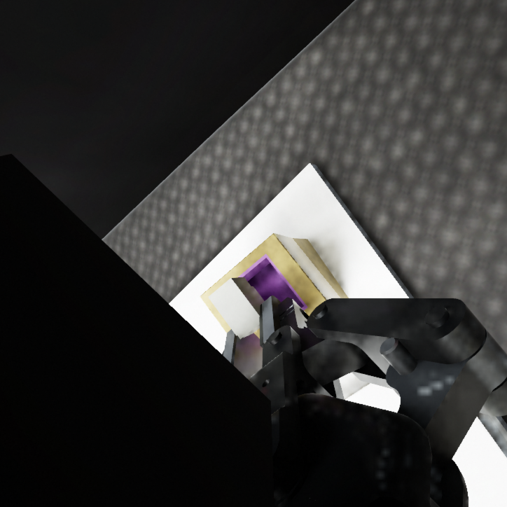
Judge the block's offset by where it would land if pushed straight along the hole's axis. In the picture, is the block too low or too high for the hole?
It's too low in the picture.

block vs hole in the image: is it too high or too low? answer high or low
low

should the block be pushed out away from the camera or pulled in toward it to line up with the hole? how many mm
pulled in toward the camera, 7 mm
